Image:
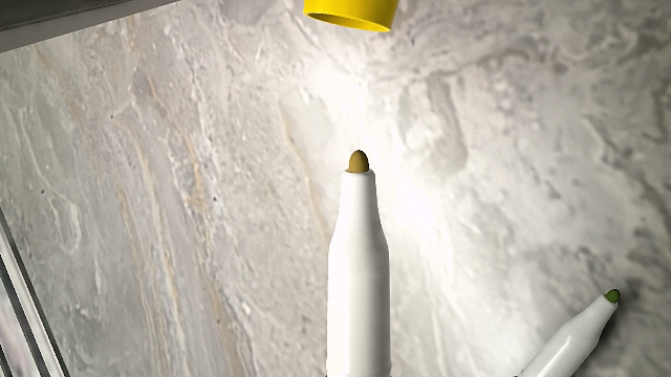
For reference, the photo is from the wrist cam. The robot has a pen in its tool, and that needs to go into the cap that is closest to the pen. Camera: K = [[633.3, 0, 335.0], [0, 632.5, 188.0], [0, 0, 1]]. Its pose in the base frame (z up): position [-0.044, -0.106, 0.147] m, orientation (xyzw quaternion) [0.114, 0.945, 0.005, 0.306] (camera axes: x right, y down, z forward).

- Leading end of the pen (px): (358, 149)
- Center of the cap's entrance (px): (347, 22)
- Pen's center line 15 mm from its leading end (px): (358, 262)
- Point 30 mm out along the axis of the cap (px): (301, 259)
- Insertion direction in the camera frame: [0.19, -0.97, -0.14]
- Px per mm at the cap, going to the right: 8.3
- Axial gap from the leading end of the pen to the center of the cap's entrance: 15 mm
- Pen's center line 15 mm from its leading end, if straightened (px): (336, 264)
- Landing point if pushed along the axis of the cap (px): (382, 29)
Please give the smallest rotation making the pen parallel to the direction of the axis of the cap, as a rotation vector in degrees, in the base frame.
[10, -4, -6]
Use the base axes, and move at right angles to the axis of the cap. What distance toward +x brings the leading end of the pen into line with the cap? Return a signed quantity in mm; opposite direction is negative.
+3
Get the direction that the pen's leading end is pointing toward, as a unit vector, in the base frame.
[-0.34, -0.93, 0.12]
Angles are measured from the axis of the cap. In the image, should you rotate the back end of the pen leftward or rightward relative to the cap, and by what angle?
Leftward, 11°
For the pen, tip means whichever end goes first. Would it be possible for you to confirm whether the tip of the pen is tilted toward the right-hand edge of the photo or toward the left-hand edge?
It is tilted toward the left-hand edge.
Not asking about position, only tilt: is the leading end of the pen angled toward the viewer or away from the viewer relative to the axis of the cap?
Toward
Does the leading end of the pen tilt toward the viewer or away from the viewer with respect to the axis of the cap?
Toward
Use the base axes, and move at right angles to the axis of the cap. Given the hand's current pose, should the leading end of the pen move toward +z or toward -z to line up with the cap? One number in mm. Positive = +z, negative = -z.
+3
